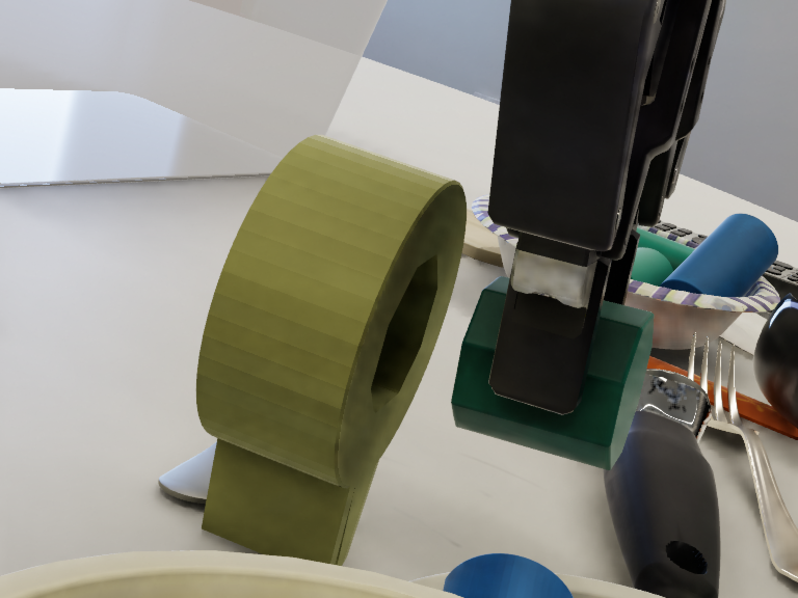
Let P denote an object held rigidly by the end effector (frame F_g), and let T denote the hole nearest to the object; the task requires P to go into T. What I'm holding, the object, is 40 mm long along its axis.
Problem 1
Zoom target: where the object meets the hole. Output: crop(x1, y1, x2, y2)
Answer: crop(270, 70, 730, 530)
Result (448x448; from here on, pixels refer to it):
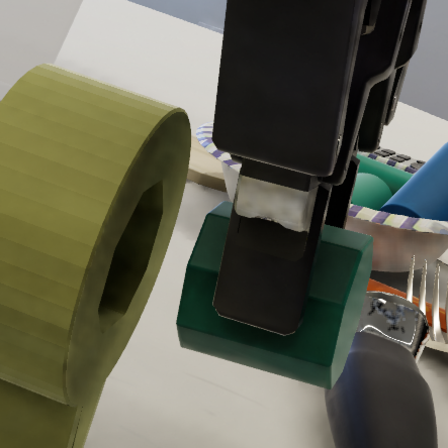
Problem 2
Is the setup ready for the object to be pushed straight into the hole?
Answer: No. Swing the object's back end 5° toward the bottom of the picture and 2° to the far side, pivoting on its leading end. Move the object 2 mm toward the bottom of the picture. Then slide it straight in.
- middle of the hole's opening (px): (131, 259)
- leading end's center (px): (200, 275)
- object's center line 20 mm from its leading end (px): (275, 295)
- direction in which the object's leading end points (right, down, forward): [-0.93, -0.24, 0.26]
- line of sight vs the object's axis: 78°
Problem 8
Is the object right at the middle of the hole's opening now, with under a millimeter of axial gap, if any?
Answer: no
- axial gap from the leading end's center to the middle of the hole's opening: 18 mm
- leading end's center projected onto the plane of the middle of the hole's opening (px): (134, 251)
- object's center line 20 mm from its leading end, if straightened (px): (273, 302)
